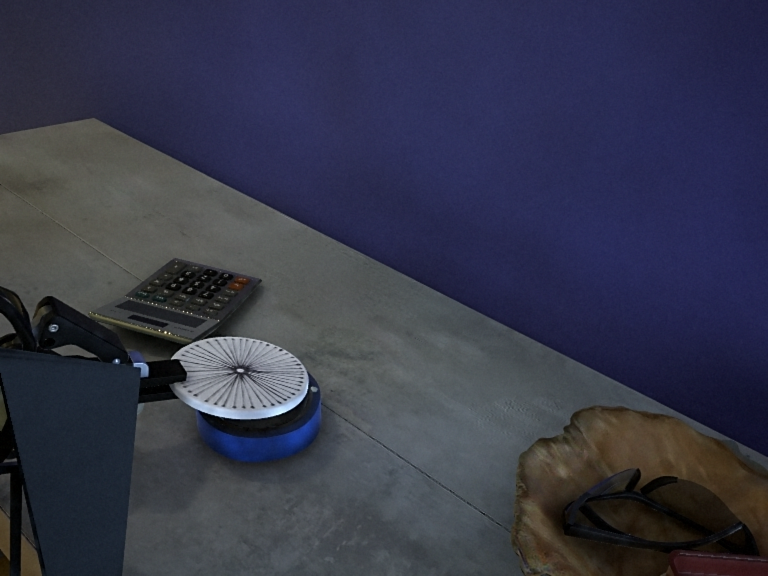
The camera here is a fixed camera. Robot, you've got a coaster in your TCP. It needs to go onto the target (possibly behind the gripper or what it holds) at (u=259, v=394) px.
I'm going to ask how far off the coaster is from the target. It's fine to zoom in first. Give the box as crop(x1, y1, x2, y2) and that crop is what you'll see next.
crop(120, 236, 460, 576)
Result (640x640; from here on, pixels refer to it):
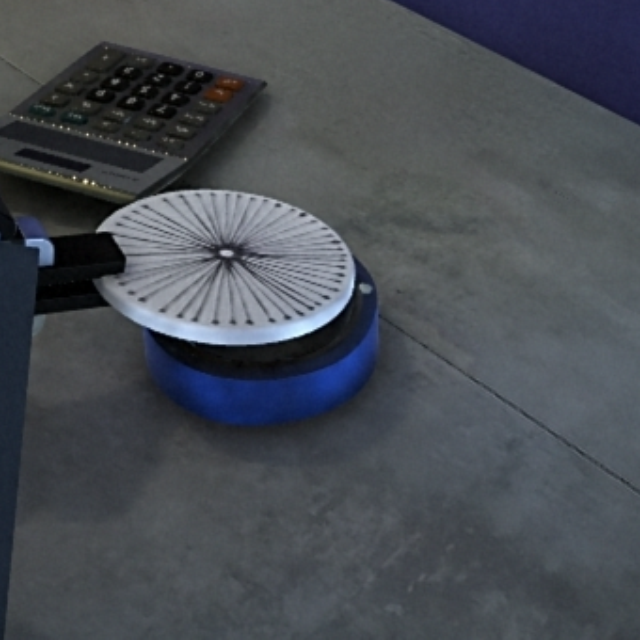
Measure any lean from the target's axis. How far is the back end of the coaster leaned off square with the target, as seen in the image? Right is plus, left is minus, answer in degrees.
7°
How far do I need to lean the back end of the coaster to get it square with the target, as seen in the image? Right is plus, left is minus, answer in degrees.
-7°
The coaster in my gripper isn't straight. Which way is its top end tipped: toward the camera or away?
Away from the camera.
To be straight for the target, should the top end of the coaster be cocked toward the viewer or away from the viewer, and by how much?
Toward the viewer, 7°
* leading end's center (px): (224, 269)
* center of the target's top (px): (262, 298)
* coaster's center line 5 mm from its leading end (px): (226, 258)
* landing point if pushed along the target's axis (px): (224, 304)
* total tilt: 10°
